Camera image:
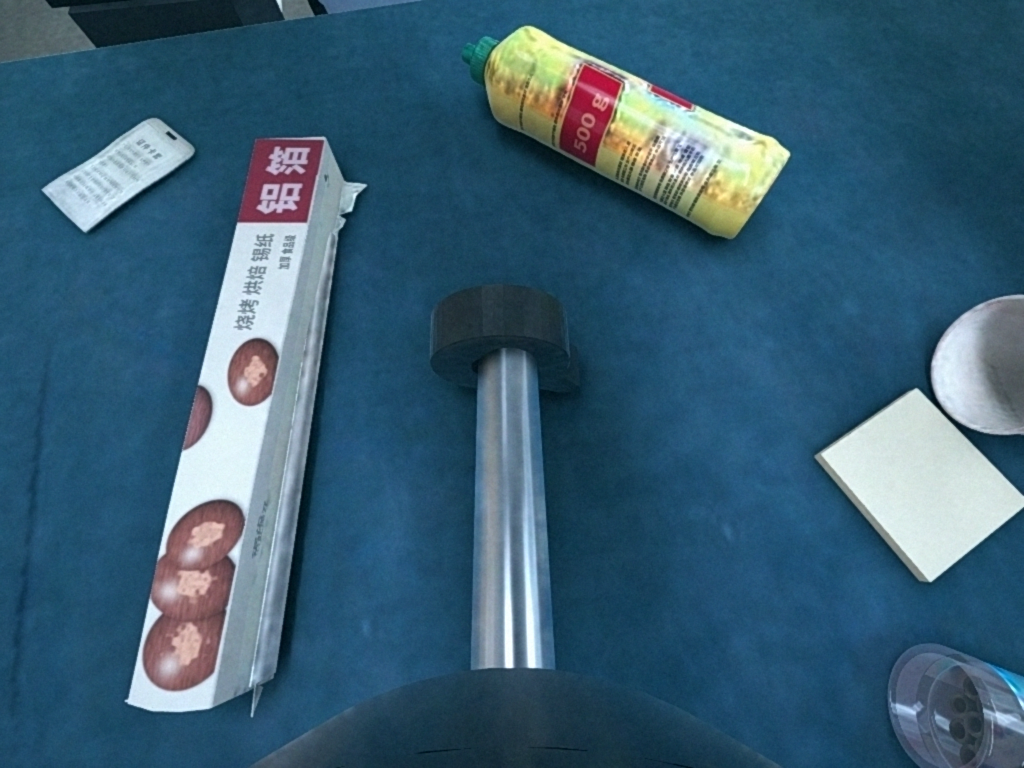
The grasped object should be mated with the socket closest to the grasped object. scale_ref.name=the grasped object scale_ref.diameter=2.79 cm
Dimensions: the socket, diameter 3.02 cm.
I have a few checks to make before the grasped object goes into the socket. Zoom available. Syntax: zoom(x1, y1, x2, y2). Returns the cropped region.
zoom(340, 260, 660, 580)
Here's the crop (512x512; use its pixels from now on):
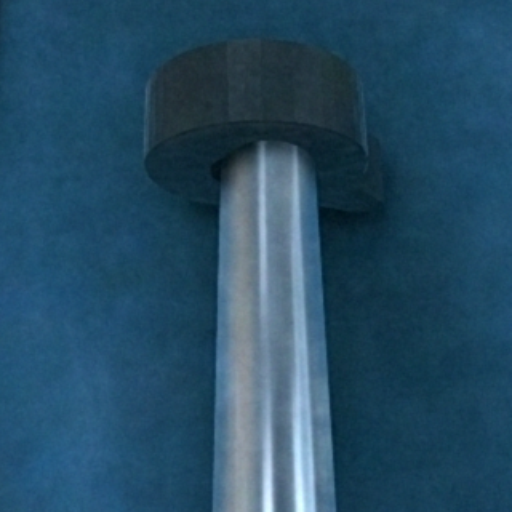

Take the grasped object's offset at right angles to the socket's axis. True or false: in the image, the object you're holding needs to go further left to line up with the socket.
True

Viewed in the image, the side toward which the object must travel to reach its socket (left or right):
Left

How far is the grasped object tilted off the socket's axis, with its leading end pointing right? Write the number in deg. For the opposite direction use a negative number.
+1

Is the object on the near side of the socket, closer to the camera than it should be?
Yes

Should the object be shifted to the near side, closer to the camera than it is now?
No

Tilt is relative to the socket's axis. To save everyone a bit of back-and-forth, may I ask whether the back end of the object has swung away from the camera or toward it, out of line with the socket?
Toward

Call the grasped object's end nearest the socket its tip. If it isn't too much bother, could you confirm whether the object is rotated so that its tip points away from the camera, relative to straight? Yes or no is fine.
Yes

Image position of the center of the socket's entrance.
(256, 171)

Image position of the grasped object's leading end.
(267, 168)

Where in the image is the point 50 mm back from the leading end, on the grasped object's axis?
(270, 324)

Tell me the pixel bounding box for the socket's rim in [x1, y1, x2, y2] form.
[209, 152, 303, 187]

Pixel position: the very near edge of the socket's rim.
(255, 152)

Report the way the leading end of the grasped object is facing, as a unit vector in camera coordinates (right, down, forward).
[-0.02, -0.84, 0.54]

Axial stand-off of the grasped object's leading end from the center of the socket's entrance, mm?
6 mm
